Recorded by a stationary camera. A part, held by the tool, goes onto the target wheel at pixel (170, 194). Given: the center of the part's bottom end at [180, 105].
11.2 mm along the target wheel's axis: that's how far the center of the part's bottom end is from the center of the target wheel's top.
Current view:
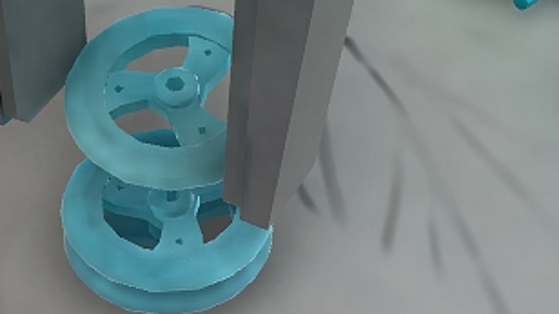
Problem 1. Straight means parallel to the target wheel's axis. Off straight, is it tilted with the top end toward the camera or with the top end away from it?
Top toward
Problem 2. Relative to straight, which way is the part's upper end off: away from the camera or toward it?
Its upper end is off toward the camera.
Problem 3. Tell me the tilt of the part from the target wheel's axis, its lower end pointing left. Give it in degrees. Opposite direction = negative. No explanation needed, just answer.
-7
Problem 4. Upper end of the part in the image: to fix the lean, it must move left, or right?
right
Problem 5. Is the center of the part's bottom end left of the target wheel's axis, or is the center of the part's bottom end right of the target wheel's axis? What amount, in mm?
right, 2.0 mm
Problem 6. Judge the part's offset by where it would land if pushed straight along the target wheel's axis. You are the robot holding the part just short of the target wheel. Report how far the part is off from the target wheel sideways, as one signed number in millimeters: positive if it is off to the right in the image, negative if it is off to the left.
+2.0 mm
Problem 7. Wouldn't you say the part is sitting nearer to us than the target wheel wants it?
No
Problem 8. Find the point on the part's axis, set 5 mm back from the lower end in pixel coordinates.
[175, 84]
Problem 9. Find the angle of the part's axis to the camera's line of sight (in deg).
36°
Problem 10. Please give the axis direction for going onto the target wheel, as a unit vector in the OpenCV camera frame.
[-0.20, 0.62, 0.76]
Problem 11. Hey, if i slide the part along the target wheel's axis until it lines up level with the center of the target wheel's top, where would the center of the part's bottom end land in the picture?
[182, 158]
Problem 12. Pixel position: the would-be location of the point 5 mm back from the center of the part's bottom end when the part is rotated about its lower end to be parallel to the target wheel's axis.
[179, 78]
